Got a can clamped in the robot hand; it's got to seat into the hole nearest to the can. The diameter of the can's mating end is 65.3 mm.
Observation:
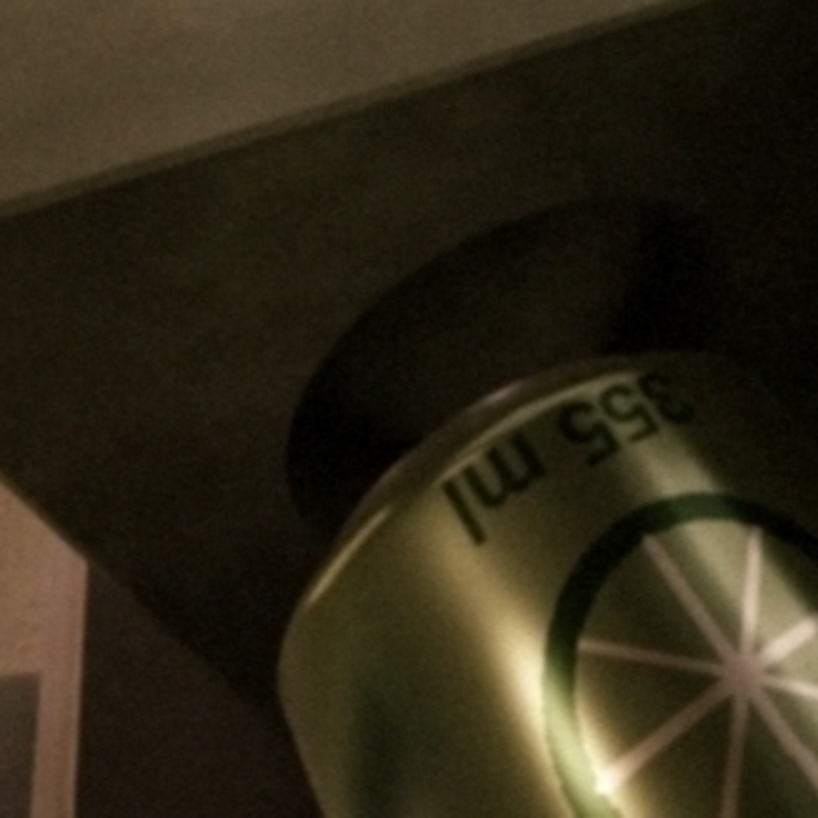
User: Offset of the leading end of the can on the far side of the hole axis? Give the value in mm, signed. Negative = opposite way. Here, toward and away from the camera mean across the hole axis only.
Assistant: -2

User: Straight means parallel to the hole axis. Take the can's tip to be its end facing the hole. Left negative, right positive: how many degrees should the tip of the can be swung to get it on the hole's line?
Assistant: 4.4°

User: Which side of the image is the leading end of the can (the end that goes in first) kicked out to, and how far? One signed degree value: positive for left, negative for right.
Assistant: 4.4°

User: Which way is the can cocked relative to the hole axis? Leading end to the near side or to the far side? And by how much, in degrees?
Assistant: Near side, 6.3°

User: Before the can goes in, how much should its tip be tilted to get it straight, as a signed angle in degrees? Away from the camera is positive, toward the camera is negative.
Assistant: +6.3°
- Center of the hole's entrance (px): (545, 400)
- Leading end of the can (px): (514, 490)
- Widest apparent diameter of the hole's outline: 511 px
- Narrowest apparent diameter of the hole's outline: 295 px
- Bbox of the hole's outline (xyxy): [286, 198, 750, 561]
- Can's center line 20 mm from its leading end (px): (598, 624)
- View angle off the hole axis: 55.1°
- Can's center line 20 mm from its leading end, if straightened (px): (583, 626)
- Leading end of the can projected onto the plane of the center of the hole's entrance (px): (481, 425)
